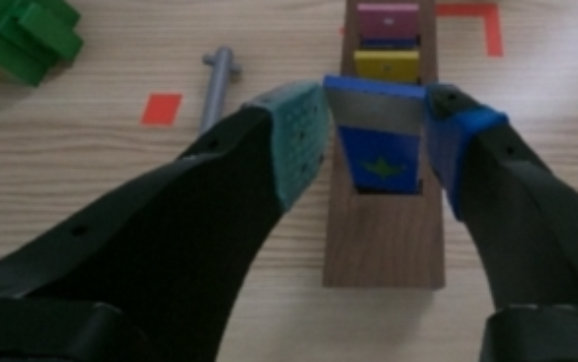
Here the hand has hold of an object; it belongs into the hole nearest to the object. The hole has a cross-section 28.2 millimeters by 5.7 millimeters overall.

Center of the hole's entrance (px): (386, 187)
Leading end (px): (385, 185)
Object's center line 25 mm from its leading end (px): (382, 162)
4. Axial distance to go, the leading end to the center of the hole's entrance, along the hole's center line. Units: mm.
Unclear from nearly end-on: roughly 0 to 18 mm. A look from the side would settle it.
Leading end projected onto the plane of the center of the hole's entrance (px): (385, 187)
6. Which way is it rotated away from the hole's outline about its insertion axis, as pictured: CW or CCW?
CW
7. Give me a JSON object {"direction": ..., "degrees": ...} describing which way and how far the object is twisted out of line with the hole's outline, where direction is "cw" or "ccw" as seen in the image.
{"direction": "cw", "degrees": 8.2}
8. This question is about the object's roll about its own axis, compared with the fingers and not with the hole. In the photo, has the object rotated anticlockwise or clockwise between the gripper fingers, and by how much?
It has rotated 8.2° clockwise between the fingers.
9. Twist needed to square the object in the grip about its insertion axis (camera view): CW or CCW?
CCW
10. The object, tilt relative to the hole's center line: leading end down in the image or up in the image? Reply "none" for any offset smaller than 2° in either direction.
Down
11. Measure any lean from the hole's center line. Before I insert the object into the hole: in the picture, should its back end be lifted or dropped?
Dropped
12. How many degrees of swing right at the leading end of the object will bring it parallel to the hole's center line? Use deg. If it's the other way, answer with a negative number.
0.1
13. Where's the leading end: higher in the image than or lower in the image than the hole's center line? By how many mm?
Higher, 0.3 mm
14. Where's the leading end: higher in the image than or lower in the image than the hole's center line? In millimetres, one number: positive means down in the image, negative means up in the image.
-0.3
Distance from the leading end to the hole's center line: 0.3 mm
